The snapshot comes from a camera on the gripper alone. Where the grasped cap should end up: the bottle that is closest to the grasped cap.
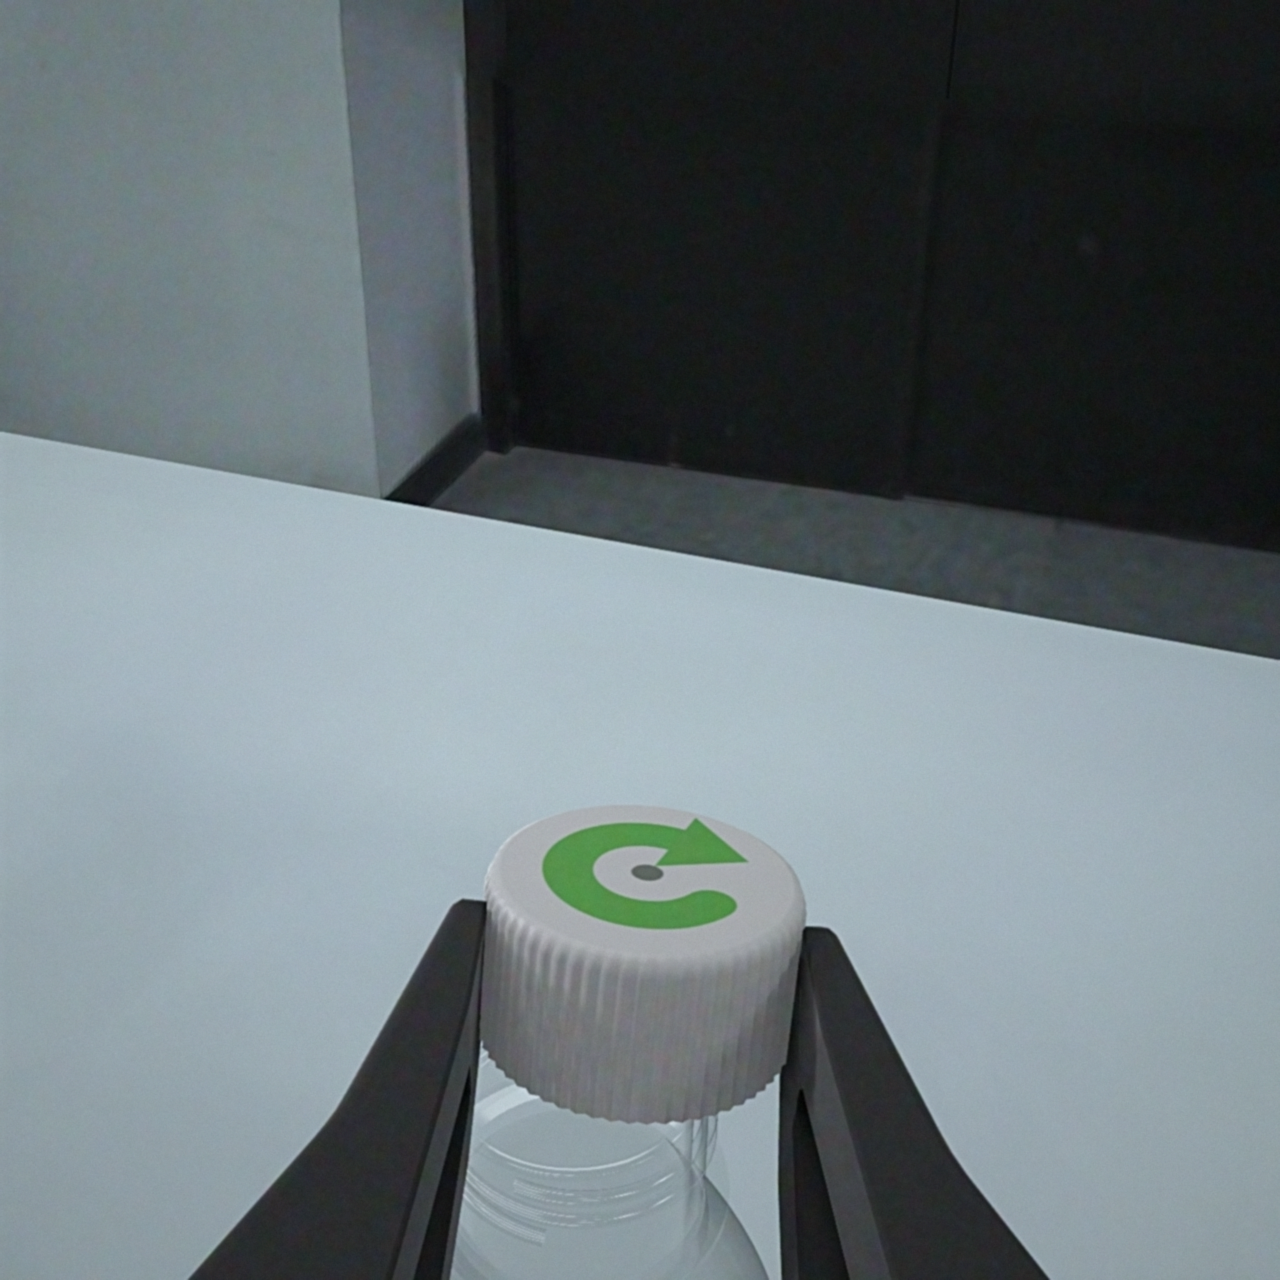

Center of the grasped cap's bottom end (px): (633, 1021)
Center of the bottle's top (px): (574, 1068)
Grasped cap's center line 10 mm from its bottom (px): (641, 935)
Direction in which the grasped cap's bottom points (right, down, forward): [-0.08, 0.93, 0.35]
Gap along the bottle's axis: 4.9 mm
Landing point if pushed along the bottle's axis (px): (632, 1057)

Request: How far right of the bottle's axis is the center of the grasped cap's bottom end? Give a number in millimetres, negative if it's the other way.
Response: +5.9

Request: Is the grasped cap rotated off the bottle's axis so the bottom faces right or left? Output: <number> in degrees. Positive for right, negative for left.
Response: -4

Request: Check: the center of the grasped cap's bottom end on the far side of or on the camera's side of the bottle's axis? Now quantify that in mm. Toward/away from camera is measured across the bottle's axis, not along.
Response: 1.6 mm to the far side

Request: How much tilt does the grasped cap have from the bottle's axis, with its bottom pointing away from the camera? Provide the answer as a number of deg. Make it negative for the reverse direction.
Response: -9

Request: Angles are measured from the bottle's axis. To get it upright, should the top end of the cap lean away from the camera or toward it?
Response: toward
